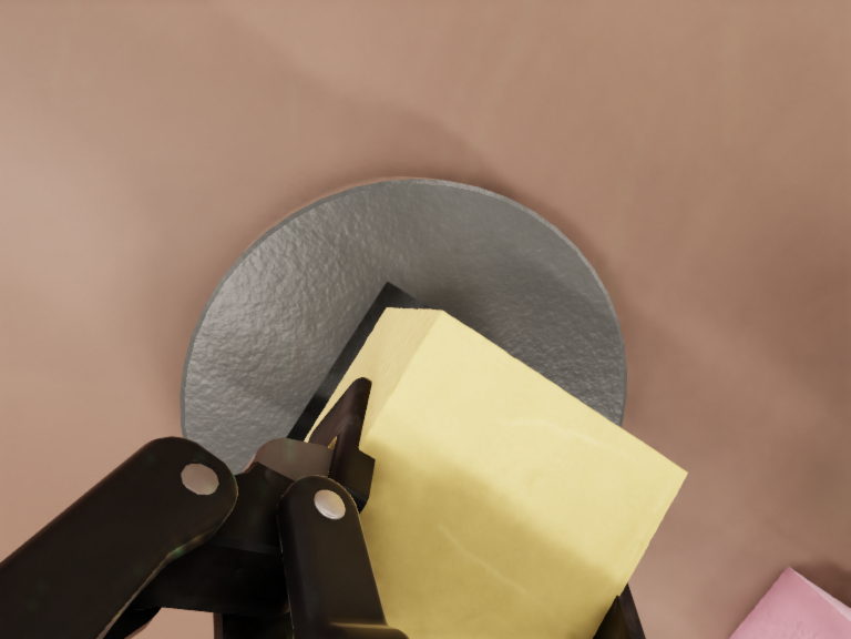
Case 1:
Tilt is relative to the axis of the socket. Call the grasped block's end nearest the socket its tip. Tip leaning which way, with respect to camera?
Away from the camera.

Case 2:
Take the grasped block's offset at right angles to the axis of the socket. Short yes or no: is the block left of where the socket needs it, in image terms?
Yes

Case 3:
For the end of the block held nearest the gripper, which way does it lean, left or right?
right

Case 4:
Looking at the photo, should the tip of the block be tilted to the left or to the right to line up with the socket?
To the right.

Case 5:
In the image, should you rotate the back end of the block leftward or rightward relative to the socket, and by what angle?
Leftward, 8°
